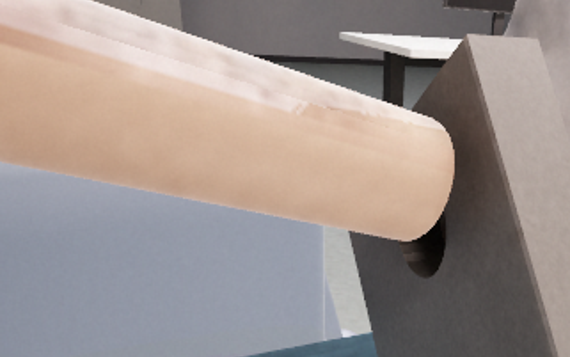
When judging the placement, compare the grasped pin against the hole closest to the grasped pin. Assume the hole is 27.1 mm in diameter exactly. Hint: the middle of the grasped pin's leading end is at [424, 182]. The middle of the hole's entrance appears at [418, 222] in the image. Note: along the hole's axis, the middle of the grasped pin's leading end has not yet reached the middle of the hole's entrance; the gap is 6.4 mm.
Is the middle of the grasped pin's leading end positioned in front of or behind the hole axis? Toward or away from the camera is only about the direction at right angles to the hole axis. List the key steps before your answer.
Leading end at [424, 182], hole at [418, 222]
Gap along the axis ≈ 6.4 mm
Pushed straight in, it lands at [450, 180]
Its miss has a component of 35.9 px toward the viewer
Scale that way ≈ 2.06 px/mm
Offset = 35.9 / 2.06 = 17.4 mm
=> in front
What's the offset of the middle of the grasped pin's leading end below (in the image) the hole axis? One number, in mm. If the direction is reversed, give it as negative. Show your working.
Leading end at [424, 182], hole at [418, 222]
Gap along the axis ≈ 6.4 mm
Pushed straight in, it lands at [450, 180]
Its miss has a component of 38.2 px toward the top of the picture
Scale that way ≈ 4.47 px/mm
Offset = 38.2 / 4.47 = 8.5 mm
=> -8.5
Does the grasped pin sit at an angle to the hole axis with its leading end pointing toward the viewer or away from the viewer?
away
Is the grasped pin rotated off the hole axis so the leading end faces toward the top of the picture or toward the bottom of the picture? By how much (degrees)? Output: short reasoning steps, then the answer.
Leading end at [424, 182]
50 mm back along its center line: [160, 111]
If it were straight, that would be at [157, 201]
The difference has a component of 86.7 px toward the top of the picture
At about 6.31 px/mm, that's 86.7 / 6.31 = 13.7 mm
Its rear end leans asin(13.7 / 50) = 16° that way, so its leading end points toward the bottom of the picture
=> down, 16°
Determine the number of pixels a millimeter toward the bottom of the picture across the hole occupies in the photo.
4.2
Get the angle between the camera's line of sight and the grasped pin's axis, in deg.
60°
